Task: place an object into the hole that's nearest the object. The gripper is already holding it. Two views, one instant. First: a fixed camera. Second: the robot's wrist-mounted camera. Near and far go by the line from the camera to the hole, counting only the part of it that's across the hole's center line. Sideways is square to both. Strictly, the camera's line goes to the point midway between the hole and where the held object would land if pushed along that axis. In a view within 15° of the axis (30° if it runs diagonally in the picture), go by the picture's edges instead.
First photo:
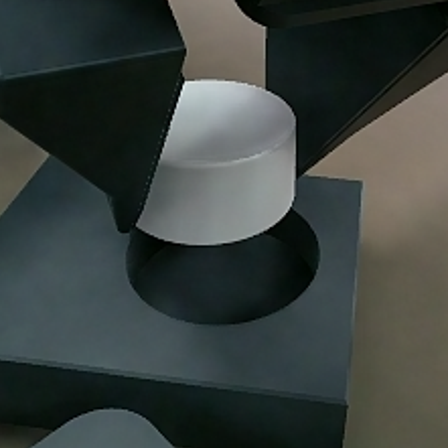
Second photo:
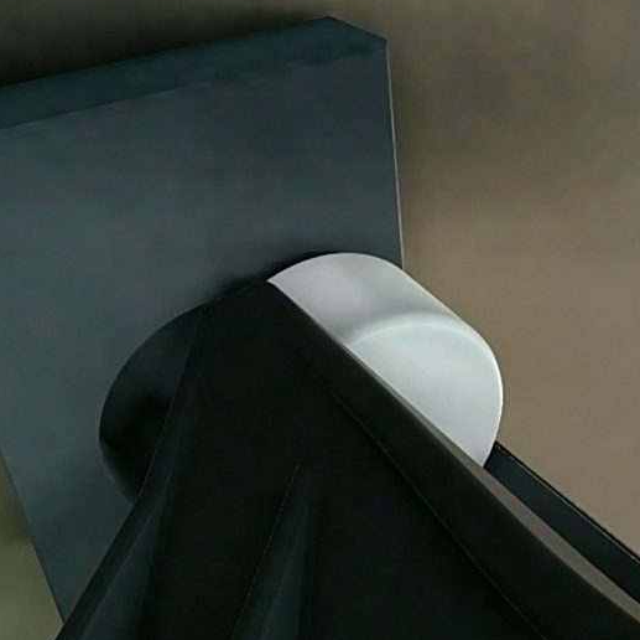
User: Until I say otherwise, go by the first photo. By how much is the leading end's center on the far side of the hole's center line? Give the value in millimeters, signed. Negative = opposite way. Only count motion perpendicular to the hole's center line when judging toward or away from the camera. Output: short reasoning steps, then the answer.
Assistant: The first photo: leading end at (209, 191), hole at (224, 250)
The second photo: leading end at (321, 371), hole at (235, 412)
Let g be the gap along the axis, d the offset away from the first photo's camera, and s the offset to the right in the first photo
s ≈ -2.8 mm
In the first photo it looks 13.5 mm out along the axis: 0.74 g + 0.68 d + 0.01 s = 13.5
In the second photo it looks 14.1 mm across the axis (right is positive): 1.0 d + 0.04 s = 14.1
Solving: g = 5.2 mm, d = 14.2 mm
Final answer: 14.2

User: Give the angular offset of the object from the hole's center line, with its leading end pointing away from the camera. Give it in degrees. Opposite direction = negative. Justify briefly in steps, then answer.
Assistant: If it were straight, the object would be seen about 52° from end-on
It's seen about 55° from end-on
Its rear end leans 55 - 52 = 3° away from the camera, so its leading end points toward the camera
Final answer: -3

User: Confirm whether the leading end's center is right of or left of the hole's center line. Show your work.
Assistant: Leading end at (209, 191), hole at (224, 250)
Gap along the axis ≈ 5.3 mm
Pushed straight in, it lands at (210, 209)
Its miss has a component of 12.4 px left
Scale that way ≈ 4.46 px/mm
Offset = 12.4 / 4.46 = 2.8 mm
Final answer: left
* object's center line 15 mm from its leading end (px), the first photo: (207, 135)
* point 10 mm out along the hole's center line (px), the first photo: (223, 214)
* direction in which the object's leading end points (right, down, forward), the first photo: [-0.04, 0.86, 0.50]
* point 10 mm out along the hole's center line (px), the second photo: (257, 453)
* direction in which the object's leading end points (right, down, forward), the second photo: [-0.44, -0.34, 0.83]
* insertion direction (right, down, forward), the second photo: [-0.39, -0.36, 0.85]
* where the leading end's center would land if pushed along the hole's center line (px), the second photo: (307, 352)
